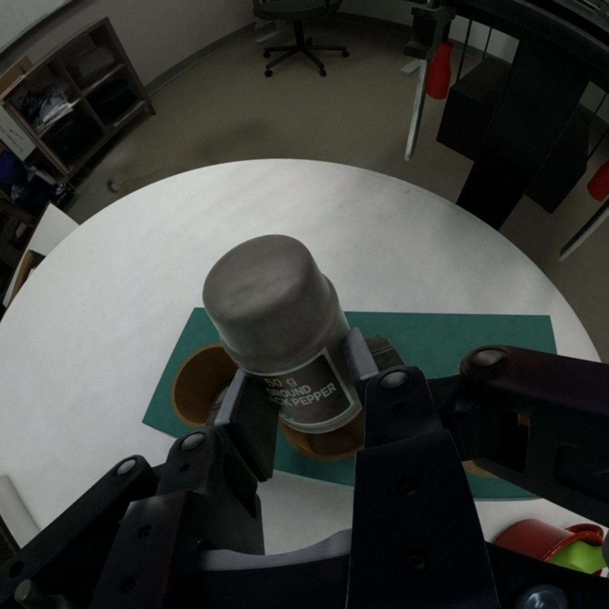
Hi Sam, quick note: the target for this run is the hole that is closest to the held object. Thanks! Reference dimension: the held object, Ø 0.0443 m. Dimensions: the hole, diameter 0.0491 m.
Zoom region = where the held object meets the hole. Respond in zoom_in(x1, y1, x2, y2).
zoom_in(160, 160, 510, 510)
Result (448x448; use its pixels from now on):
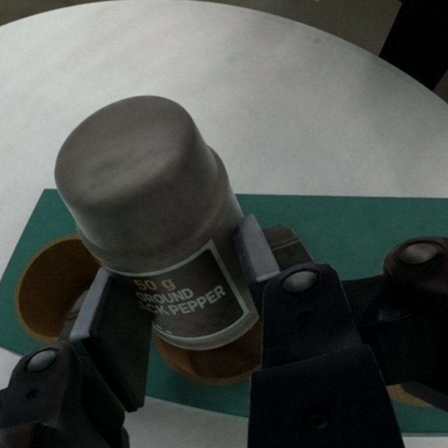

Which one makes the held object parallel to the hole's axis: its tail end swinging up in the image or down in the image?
Down

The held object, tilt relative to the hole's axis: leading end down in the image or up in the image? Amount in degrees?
2° down

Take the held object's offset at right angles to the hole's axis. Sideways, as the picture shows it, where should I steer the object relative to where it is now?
Further right

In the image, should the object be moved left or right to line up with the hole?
Right

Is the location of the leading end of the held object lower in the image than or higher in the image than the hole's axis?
Higher

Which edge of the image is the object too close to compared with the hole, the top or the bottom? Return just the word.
top

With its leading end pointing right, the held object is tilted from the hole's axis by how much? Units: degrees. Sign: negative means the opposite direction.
-1

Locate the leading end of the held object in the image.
[204, 287]

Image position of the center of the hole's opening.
[220, 312]

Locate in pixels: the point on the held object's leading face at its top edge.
[203, 232]

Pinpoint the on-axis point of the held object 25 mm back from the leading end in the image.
[182, 250]

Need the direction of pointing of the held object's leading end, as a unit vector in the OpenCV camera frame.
[0.29, 0.63, 0.72]

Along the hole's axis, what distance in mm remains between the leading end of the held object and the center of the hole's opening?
16.5 mm

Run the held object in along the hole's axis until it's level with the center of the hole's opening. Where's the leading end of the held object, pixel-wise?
[216, 304]

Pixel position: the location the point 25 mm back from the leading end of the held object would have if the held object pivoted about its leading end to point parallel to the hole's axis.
[180, 253]
